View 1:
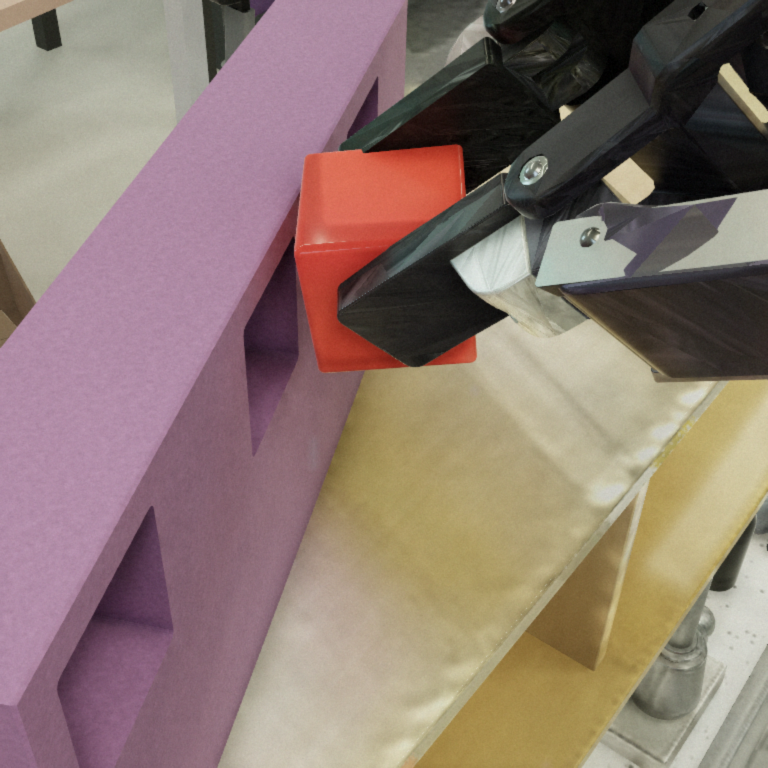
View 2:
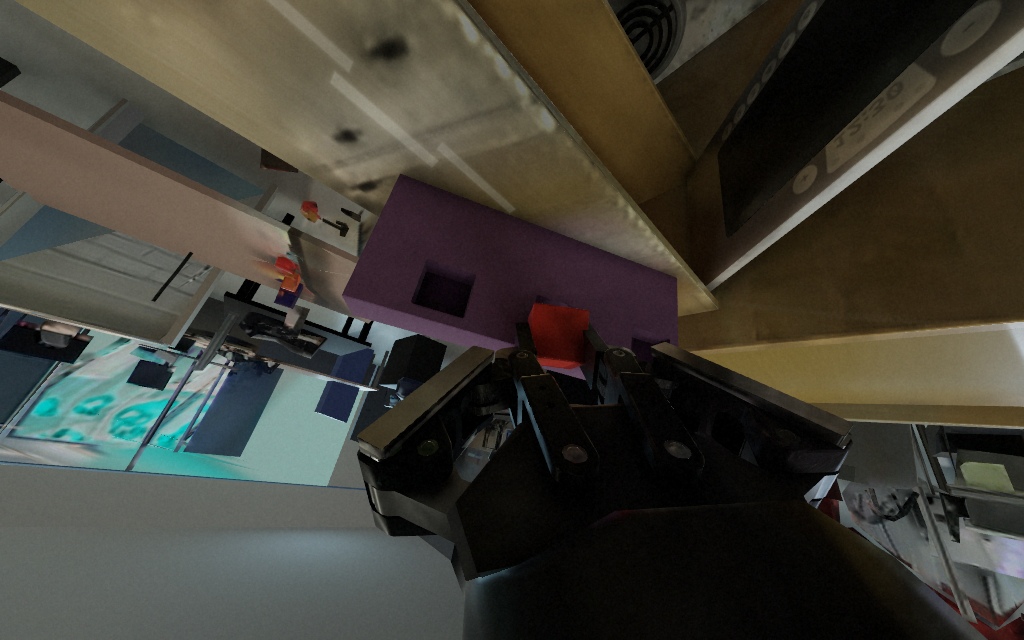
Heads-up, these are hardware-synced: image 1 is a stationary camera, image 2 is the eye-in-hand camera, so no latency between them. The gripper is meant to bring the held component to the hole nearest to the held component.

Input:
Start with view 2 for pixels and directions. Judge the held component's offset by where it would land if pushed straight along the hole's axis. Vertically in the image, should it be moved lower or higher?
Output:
Higher
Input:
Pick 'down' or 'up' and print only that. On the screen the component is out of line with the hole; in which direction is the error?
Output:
down
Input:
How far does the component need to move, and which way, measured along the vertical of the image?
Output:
16 mm toward the top
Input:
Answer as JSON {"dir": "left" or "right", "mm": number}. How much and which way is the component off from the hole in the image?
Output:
{"dir": "left", "mm": 8}
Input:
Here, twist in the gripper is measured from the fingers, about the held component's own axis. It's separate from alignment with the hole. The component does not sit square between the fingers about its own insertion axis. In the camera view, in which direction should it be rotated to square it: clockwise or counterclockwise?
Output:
Counterclockwise
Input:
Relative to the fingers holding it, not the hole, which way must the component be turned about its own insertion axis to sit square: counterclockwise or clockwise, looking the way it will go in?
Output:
Counterclockwise
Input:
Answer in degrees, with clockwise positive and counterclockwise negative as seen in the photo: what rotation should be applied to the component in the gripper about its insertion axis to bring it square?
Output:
-9°
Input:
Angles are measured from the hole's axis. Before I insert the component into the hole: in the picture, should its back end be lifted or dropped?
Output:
Lifted
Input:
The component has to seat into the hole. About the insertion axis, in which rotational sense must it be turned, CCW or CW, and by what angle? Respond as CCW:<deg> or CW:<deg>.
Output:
CW:5
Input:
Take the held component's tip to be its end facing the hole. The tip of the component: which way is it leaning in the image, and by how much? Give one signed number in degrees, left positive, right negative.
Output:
-13°
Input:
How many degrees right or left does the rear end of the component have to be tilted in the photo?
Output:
13° right.
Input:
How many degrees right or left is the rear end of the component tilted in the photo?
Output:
13° left.
